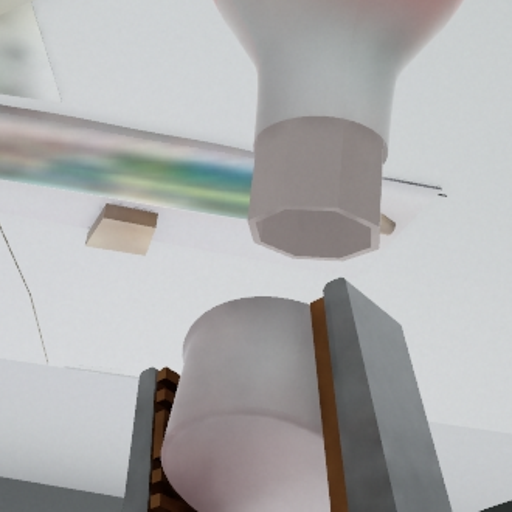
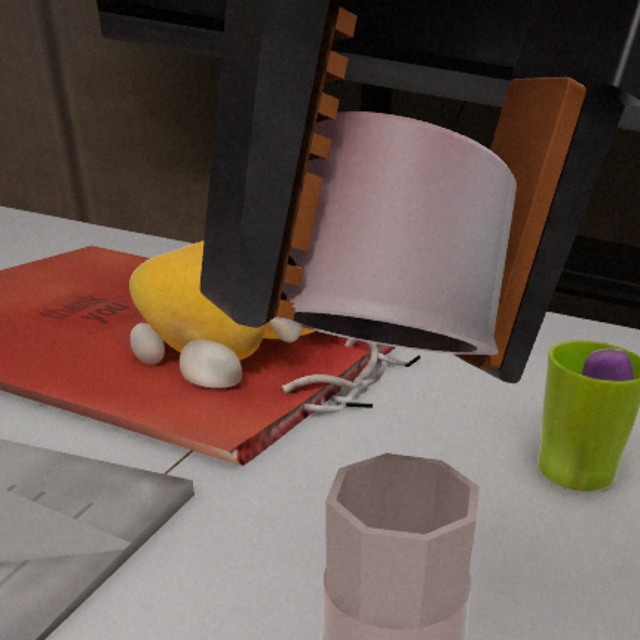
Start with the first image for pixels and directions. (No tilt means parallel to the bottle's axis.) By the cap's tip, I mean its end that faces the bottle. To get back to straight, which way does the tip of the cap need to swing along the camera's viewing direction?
Toward the camera
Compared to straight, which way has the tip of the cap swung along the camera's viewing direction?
Away from the camera
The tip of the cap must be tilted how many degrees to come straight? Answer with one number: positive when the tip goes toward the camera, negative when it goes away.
+27.9°
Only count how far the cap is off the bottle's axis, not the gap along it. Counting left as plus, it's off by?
4.5 mm
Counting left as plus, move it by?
-4.5 mm
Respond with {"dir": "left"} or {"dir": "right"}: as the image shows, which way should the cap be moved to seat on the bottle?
{"dir": "right"}
